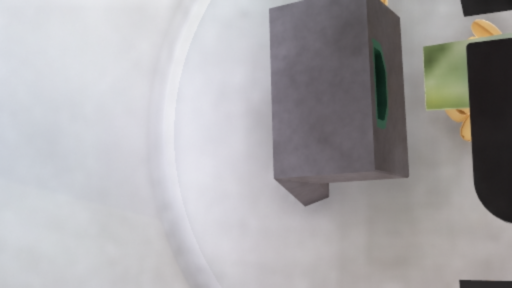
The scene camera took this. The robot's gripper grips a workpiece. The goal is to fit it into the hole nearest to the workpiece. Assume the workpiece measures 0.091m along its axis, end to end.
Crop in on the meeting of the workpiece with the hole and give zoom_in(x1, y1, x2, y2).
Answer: zoom_in(360, 10, 510, 160)
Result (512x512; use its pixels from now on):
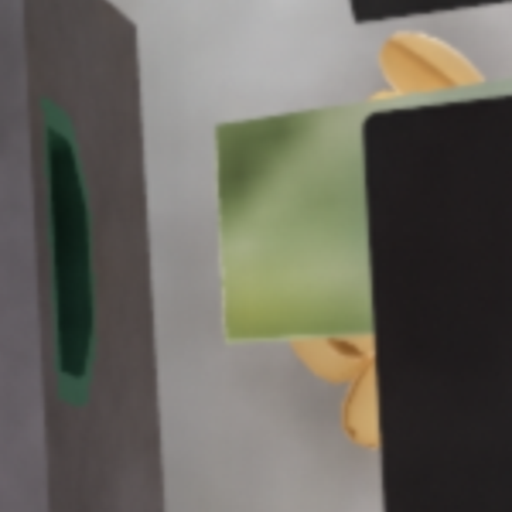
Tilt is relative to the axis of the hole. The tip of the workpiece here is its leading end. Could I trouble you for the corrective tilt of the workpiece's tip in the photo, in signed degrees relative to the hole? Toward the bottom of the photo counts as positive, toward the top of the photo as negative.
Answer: +3°
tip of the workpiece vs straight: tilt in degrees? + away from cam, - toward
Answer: -10°
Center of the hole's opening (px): (72, 257)
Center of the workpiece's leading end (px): (216, 237)
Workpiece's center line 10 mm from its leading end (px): (346, 226)
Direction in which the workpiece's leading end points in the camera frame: [-0.94, 0.06, 0.35]
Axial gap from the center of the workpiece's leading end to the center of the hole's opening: 12 mm
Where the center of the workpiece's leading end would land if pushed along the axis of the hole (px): (72, 259)
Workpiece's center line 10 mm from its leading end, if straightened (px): (343, 218)
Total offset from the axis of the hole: 0 mm
